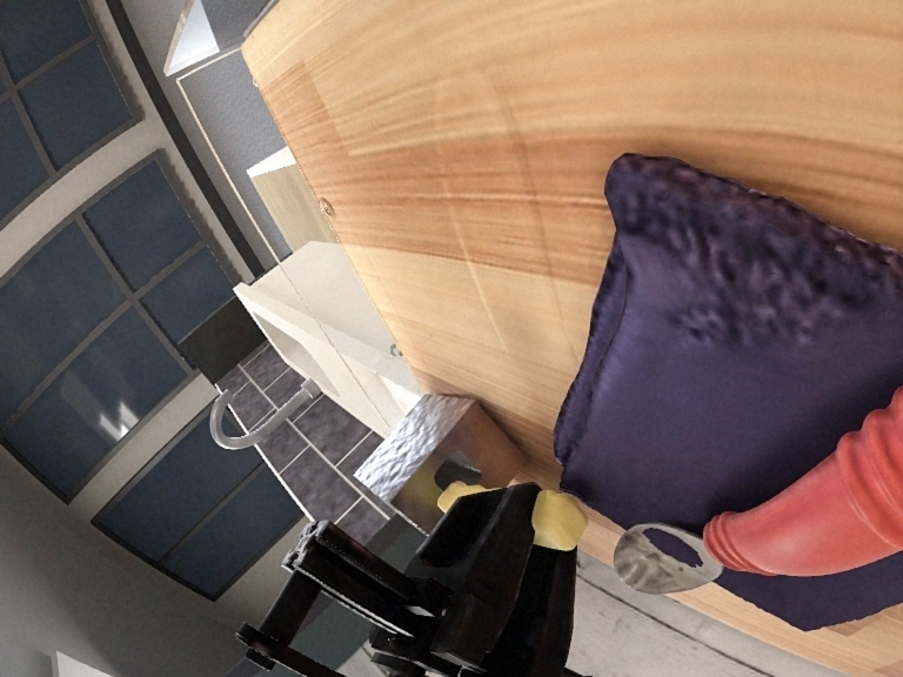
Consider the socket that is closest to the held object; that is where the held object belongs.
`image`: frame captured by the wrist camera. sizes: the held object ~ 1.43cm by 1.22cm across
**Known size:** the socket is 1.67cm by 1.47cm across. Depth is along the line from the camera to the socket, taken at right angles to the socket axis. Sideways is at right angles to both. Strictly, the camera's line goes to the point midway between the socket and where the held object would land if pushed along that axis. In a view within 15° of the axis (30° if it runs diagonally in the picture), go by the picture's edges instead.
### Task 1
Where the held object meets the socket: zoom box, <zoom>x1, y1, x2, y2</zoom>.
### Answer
<zoom>380, 420, 580, 620</zoom>
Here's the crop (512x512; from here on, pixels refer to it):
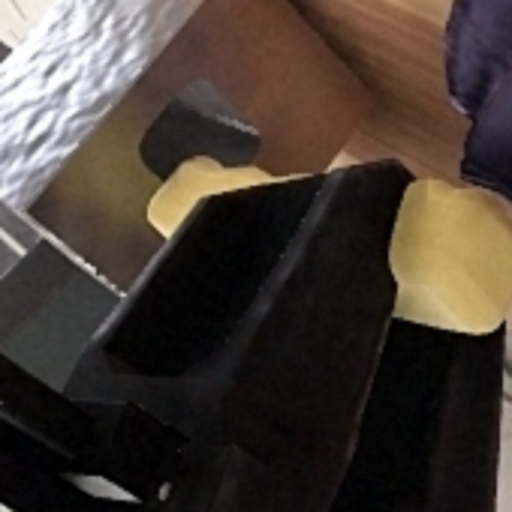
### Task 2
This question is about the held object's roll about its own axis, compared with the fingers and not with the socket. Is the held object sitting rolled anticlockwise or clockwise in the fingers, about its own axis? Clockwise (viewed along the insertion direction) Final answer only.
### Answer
Clockwise
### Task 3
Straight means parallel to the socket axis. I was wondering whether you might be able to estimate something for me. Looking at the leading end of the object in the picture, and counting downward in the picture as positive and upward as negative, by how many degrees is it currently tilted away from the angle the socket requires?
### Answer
+9°
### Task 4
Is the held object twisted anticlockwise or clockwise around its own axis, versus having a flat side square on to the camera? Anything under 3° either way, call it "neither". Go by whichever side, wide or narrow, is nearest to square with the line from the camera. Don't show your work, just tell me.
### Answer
Clockwise
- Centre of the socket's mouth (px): (201, 146)
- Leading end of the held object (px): (191, 211)
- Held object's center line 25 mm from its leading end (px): (307, 233)
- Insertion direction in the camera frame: [-0.49, 0.06, 0.87]
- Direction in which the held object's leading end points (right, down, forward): [-0.54, 0.20, 0.82]
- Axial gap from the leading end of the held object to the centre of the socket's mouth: 3.3 mm
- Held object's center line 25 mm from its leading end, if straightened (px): (297, 266)
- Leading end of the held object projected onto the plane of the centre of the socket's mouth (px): (179, 205)
